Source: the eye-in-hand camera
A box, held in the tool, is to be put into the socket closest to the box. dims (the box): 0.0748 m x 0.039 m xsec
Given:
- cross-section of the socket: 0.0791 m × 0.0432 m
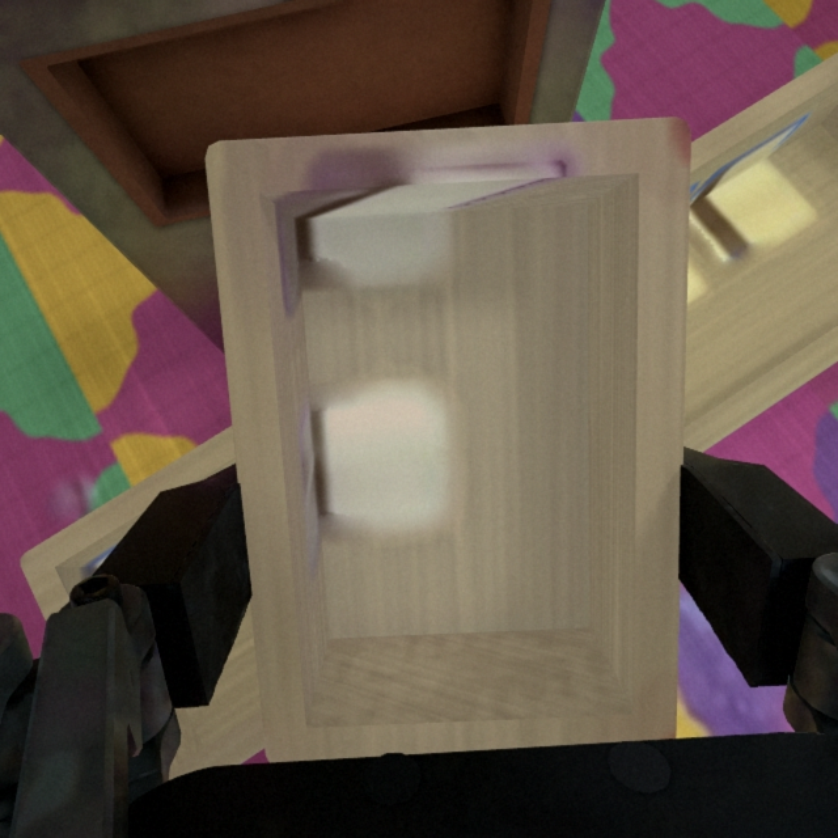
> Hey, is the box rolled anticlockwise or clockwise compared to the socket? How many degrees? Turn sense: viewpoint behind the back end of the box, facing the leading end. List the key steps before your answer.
Across its leading end, its midline runs from (241,169) to (644,148)
Matched to the socket, that would run from (240,168) to (643,149)
So it's rolled about 1° anticlockwise
Answer: 1° anticlockwise
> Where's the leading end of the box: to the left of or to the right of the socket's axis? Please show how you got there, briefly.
Leading end at (442,158), socket at (320,111)
Gap along the axis ≈ 16.4 mm
Pushed straight in, it lands at (422,85)
Its miss has a component of 104.7 px to the right
Scale that way ≈ 5.27 px/mm
Offset = 104.7 / 5.27 = 19.9 mm
Answer: right
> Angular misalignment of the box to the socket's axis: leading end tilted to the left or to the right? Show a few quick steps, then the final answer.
Leading end at (442,158)
50 mm back along its center line: (452,426)
If it were straight, that would be at (512,416)
The difference has a component of 55.0 px to the left
At about 5.56 px/mm, that's 55.0 / 5.56 = 9.9 mm
Its back end leans asin(9.9 / 50) = 11° that way, so its leading end points to the right
Answer: right
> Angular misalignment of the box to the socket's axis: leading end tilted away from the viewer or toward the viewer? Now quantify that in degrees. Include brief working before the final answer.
If it were straight, the box would be seen about 54° from end-on
It's seen about 77° from end-on
Its back end leans 77 - 54 = 23° away from the viewer, so its leading end points toward the viewer
Answer: 23° toward
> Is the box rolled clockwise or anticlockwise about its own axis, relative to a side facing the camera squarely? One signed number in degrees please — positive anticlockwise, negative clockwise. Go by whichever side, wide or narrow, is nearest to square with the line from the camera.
-2
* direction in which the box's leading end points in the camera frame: [-0.05, -0.98, -0.17]
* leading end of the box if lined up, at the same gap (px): (337,184)
